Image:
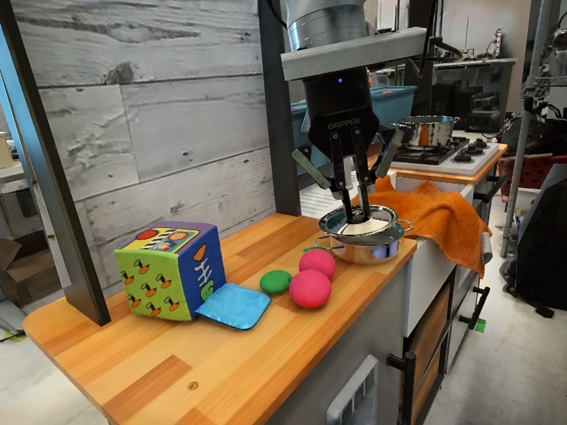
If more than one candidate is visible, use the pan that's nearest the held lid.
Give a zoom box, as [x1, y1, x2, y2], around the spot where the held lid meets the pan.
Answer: [300, 130, 480, 310]
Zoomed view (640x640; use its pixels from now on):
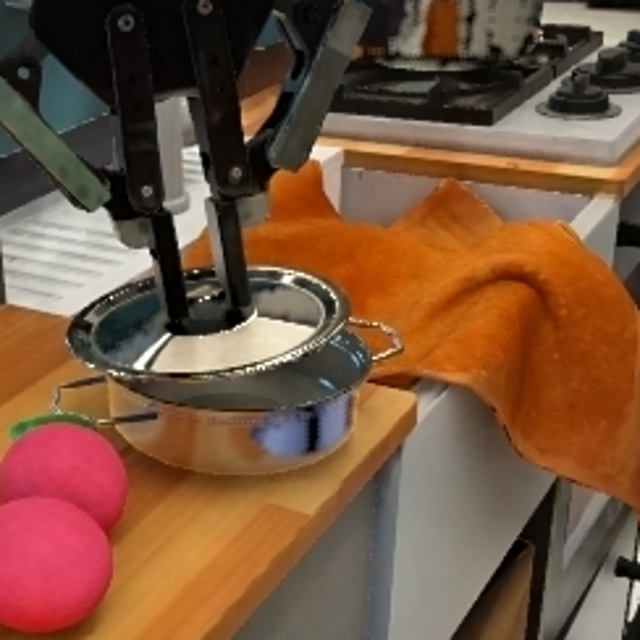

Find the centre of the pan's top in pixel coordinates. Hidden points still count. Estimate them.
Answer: (231, 350)

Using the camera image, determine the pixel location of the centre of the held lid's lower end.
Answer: (205, 323)

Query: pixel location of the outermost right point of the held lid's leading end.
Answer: (350, 309)

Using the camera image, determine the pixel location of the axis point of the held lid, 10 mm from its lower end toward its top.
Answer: (202, 298)

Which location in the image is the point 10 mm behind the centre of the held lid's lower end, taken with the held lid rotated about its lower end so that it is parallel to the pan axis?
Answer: (205, 297)

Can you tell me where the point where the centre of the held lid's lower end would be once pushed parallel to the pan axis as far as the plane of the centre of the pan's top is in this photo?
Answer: (205, 369)

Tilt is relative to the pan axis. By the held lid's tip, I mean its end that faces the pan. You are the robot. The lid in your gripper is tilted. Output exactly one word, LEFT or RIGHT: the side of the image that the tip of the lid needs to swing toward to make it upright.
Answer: LEFT

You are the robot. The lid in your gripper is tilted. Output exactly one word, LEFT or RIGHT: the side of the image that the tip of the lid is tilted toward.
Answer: RIGHT

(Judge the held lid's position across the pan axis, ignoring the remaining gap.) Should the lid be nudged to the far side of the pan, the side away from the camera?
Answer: Yes

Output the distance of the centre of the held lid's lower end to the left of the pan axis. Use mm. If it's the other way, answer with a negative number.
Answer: +9.3
